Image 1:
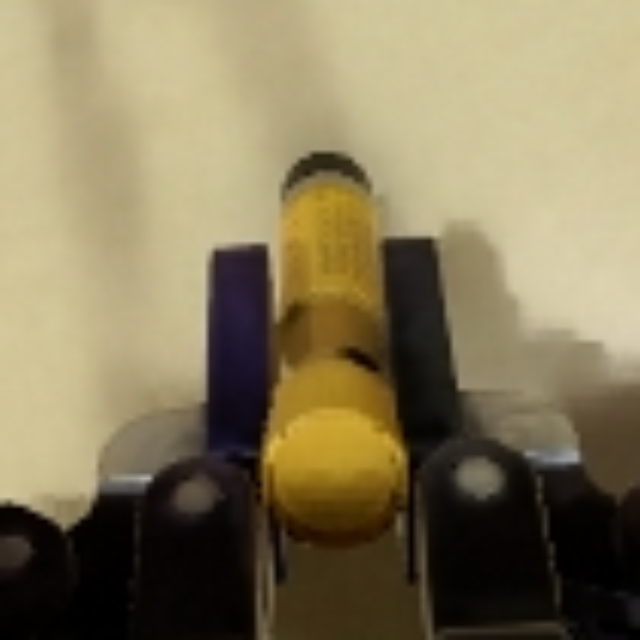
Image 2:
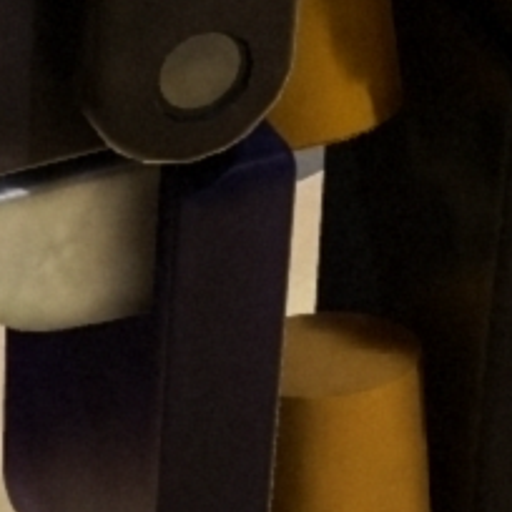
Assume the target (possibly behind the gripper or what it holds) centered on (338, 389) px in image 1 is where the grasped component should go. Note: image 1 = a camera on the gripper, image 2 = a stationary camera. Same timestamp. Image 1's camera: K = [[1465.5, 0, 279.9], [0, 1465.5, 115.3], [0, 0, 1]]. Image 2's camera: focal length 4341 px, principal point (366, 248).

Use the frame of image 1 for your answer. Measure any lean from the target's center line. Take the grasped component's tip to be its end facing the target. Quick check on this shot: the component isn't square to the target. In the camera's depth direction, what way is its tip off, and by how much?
Away from the camera, 9°
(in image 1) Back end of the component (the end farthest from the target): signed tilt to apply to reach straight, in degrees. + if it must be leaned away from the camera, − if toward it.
9°
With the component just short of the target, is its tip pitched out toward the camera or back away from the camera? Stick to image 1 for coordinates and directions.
Back away from the camera
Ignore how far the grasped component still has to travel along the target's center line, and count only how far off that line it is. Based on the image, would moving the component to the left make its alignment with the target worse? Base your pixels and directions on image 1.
Yes
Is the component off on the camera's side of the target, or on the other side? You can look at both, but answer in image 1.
the camera's side
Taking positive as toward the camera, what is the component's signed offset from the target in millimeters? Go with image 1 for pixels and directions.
+3.1 mm
